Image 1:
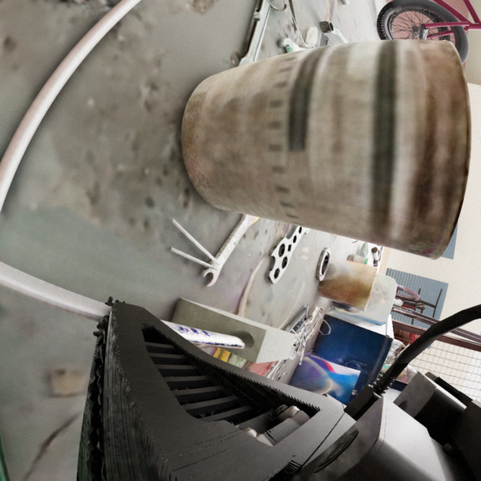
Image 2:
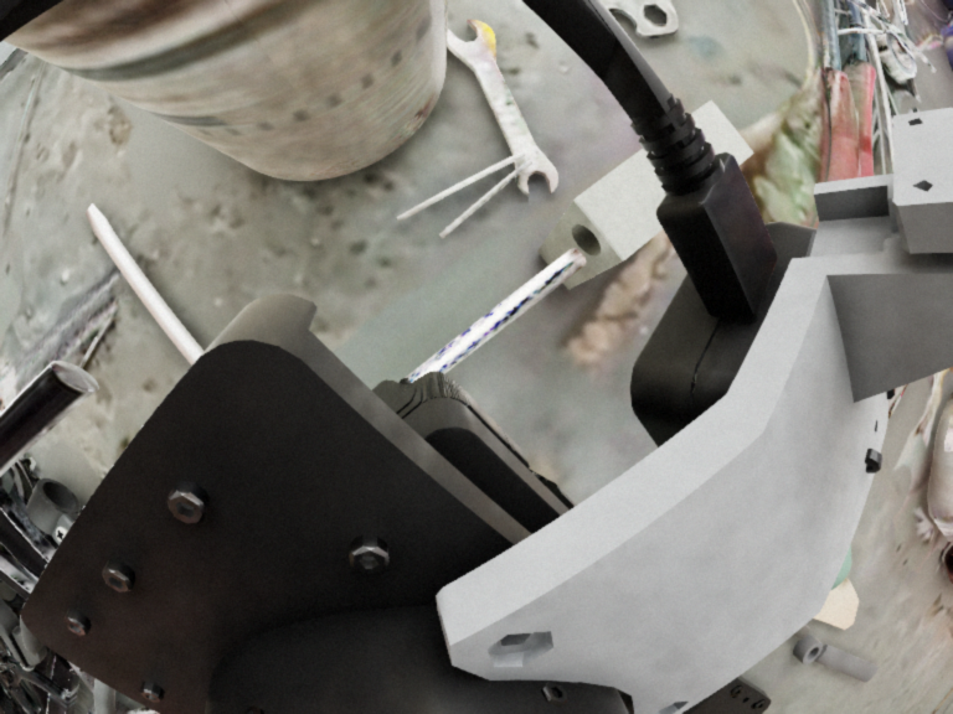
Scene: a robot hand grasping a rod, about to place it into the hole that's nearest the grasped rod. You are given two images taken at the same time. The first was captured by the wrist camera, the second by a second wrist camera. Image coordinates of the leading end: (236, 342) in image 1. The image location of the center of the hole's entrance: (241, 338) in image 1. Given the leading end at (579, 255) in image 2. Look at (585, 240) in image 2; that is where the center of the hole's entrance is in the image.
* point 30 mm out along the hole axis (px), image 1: (213, 335)
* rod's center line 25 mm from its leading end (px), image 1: (209, 338)
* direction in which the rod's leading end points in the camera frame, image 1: [0.55, 0.41, 0.73]
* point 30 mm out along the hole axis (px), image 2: (507, 302)
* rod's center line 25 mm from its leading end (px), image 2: (512, 307)
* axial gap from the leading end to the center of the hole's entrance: 0.47 cm
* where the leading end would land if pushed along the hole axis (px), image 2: (591, 246)
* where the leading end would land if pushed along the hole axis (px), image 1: (240, 342)
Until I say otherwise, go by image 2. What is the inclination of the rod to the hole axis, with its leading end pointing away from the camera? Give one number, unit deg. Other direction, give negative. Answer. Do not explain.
-6
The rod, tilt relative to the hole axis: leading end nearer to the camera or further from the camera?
nearer
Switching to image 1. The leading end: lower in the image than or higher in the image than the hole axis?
lower
